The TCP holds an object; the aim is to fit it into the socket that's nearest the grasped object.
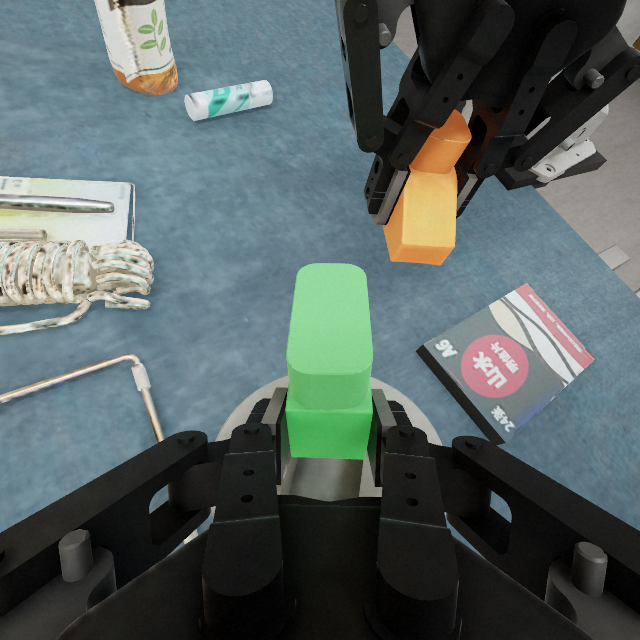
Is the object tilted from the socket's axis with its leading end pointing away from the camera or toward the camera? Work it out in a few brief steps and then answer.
If it were straight, the object would be seen about 39° from end-on
It's seen about 35° from end-on
Its back end leans 39 - 35 = 4° toward the camera, so its leading end points away from the camera
So: away
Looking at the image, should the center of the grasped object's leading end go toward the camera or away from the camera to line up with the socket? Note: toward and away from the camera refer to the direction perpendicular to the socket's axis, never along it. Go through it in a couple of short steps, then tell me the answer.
Leading end at [329, 396], socket at [328, 454]
Gap along the axis ≈ 29.0 mm
Pushed straight in, it lands at [329, 431]
Its miss has a component of 22.4 px away from the camera
Scale that way ≈ 1.72 px/mm
Offset = 22.4 / 1.72 = 13.0 mm
So: toward
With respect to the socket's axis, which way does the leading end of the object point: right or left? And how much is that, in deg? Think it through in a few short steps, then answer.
Leading end at [329, 396]
50 mm back along its center line: [331, 320]
If it were straight, that would be at [331, 313]
The difference has a component of 0.5 px right
At about 2.57 px/mm, that's 0.5 / 2.57 = 0.2 mm
Its back end leans asin(0.2 / 50) = 0° that way
So: 0°
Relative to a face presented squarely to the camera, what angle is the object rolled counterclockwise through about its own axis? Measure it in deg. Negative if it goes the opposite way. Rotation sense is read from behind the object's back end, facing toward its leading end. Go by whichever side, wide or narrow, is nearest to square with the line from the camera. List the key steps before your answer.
Across its leading end, its midline runs from [297, 395] to [362, 396]
Square to the camera, that would run from [297, 394] to [362, 397]
So it's rolled about 0°
So: 0
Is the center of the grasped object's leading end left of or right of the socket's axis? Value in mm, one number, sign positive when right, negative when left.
0.4
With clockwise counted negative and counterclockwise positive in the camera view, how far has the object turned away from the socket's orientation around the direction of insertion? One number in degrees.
+9°
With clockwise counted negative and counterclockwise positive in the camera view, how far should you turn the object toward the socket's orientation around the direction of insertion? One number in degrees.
-9°
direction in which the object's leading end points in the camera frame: [0.00, 0.72, 0.69]
